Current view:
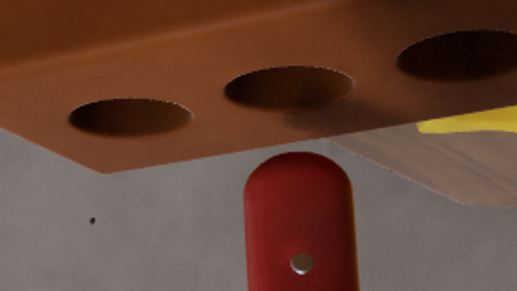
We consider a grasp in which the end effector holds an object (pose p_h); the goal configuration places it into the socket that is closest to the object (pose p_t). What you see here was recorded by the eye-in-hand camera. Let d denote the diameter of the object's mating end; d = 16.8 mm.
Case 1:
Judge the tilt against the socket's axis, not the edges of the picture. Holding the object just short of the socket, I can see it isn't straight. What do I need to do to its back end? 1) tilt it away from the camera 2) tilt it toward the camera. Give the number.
1
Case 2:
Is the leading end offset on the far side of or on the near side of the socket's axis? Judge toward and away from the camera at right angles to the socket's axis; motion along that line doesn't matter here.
far side
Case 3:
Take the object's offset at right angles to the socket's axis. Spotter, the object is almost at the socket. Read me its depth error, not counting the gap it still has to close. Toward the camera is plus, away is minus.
-5 mm
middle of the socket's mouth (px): (289,89)
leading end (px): (296,159)
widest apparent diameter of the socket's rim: 129 px
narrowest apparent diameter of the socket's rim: 44 px
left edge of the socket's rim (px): (224,94)
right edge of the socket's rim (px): (354,85)
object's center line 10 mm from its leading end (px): (299,221)
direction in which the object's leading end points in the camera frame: [-0.04, -0.85, 0.53]
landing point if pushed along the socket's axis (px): (291,99)
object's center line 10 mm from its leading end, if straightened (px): (300,223)
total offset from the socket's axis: 5 mm
